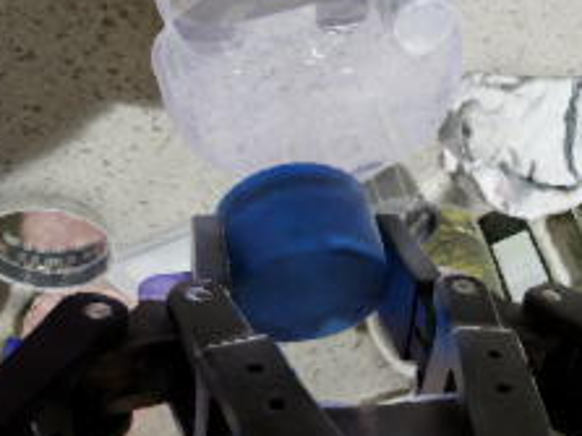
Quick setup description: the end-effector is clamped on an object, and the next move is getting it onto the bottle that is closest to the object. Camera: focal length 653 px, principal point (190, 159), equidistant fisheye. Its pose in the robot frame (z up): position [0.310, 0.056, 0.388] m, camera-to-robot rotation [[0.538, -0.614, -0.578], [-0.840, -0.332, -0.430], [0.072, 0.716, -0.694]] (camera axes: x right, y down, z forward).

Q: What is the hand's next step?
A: Move the object 19.7 mm to the right and 10.1 mm further from the camera. Then guide it straight on.
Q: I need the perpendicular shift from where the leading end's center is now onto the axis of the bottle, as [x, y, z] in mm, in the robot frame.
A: [9.0, -20.2, 0.0]
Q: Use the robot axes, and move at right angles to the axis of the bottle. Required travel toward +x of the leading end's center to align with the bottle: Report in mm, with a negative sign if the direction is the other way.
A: 9.0
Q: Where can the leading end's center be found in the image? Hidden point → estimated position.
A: (290, 215)
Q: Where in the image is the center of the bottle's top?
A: (361, 198)
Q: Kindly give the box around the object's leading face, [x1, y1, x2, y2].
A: [212, 159, 367, 262]
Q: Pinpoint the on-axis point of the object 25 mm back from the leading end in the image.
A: (305, 295)
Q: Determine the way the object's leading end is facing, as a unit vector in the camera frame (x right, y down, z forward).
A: [-0.05, -0.71, 0.70]
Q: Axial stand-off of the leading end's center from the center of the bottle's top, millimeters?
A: 7.0 mm
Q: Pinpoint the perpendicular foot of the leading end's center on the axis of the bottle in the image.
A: (367, 217)
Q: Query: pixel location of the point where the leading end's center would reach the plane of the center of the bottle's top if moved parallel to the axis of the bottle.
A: (286, 195)
